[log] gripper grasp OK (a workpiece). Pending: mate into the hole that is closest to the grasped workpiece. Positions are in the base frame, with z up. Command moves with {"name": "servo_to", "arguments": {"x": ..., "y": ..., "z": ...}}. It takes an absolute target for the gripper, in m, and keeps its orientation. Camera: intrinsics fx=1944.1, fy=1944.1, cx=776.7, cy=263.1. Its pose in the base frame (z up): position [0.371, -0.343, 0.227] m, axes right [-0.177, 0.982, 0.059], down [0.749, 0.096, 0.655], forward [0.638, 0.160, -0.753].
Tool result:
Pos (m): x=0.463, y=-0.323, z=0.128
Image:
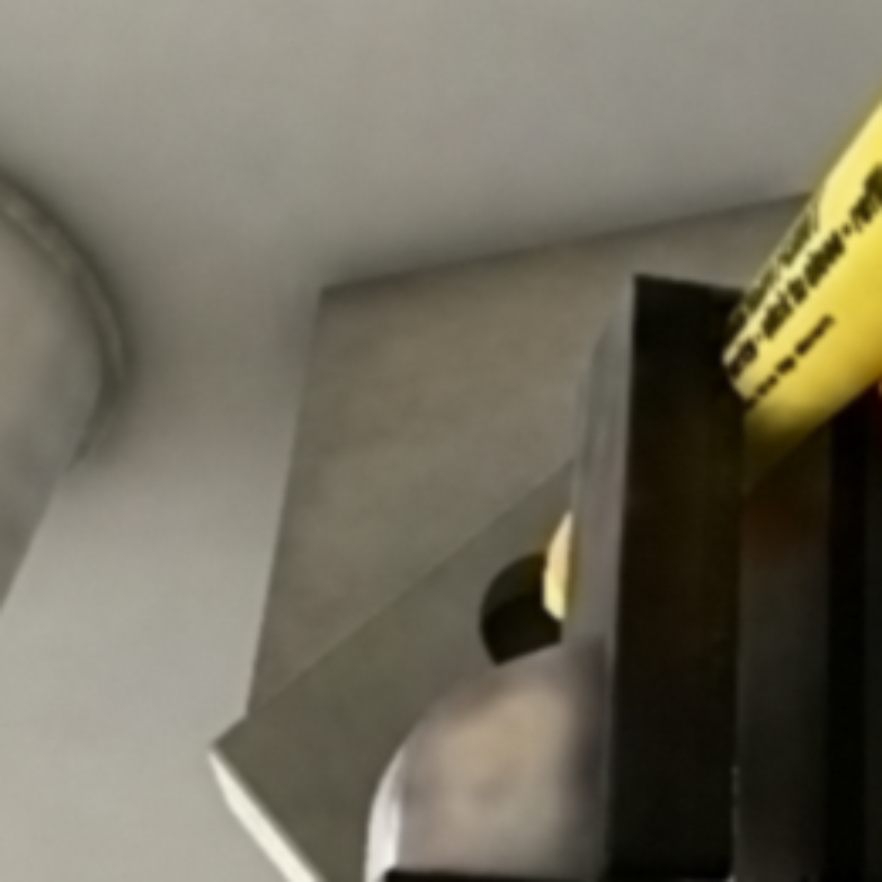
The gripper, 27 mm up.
{"name": "servo_to", "arguments": {"x": 0.463, "y": -0.323, "z": 0.155}}
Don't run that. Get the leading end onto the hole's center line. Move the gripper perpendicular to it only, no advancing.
{"name": "servo_to", "arguments": {"x": 0.462, "y": -0.323, "z": 0.125}}
